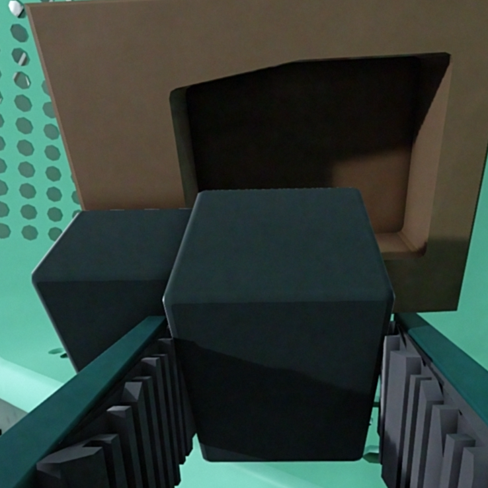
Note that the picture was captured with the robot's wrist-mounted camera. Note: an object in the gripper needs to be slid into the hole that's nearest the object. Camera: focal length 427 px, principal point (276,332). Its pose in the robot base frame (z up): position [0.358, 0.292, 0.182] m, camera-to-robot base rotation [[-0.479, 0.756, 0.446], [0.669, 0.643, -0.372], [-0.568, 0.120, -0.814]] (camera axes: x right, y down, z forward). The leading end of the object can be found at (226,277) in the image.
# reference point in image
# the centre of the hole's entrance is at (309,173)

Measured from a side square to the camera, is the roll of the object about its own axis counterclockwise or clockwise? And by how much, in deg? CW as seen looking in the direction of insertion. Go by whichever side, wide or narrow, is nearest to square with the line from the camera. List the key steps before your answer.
Across its leading end, its midline runs from (102,279) to (351,275)
Square to the camera, that would run from (96,254) to (345,299)
So it's rolled about 14° counterclockwise
So: 14° counterclockwise

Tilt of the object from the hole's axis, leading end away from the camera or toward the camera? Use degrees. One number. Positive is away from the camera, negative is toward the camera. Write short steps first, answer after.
If it were straight, the object would be seen about 24° from end-on
It's seen about 35° from end-on
Its tail end leans 35 - 24 = 11° away from the camera, so its leading end points toward the camera
So: -11

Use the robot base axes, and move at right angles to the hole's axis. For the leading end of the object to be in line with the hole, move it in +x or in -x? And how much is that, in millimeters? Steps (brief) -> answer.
Move right ≈ 21.0 mm, along [-0.48, 0.66, -0.58]
Move away from the camera ≈ -21.9 mm, along [0.88, 0.36, -0.32]
x: 21.0 × -0.48 + -21.9 × 0.88 = -29.4 mm
So: 29.4 mm -x

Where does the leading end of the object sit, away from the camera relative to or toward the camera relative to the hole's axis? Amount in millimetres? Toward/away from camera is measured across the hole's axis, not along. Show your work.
Leading end at (226,277), hole at (309,173)
Gap along the axis ≈ 13.9 mm
Pushed straight in, it lands at (230,257)
Its miss has a component of 83.1 px away from the camera
Scale that way ≈ 3.79 px/mm
Offset = 83.1 / 3.79 = 21.9 mm
So: 21.9 mm away

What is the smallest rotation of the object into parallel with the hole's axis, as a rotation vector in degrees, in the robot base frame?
[4, -8, 7]

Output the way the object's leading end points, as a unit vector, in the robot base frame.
[-0.18, -0.70, -0.69]

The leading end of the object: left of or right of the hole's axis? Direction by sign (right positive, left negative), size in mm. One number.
-21.0

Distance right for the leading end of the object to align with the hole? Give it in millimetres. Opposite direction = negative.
+21.0

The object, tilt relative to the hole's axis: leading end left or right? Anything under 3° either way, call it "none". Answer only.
none

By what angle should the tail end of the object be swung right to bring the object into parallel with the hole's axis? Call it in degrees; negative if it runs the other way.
+1

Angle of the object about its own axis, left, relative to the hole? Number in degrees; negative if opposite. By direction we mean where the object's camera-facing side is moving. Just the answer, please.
-1

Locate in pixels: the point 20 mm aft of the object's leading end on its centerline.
(217,331)

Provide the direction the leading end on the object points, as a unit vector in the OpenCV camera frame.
[0.01, -0.67, 0.75]

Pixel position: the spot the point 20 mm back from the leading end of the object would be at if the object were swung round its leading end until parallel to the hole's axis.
(218,316)

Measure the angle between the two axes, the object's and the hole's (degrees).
11
